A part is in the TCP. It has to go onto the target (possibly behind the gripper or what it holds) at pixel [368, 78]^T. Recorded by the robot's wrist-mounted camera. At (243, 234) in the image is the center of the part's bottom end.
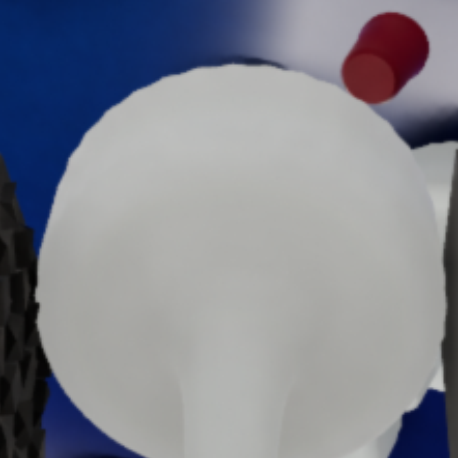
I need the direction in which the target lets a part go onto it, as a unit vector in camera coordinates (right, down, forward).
[0.38, -0.38, 0.84]
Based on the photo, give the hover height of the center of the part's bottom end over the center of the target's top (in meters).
0.0365 m
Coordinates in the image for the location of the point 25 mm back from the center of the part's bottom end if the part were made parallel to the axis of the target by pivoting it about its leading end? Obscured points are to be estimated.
(118, 395)
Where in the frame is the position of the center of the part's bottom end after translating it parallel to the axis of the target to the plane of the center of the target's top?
(365, 76)
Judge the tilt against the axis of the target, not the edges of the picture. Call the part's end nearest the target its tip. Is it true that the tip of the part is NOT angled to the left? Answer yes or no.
no
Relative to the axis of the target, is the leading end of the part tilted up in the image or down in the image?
Up
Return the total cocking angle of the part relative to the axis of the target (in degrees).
20°
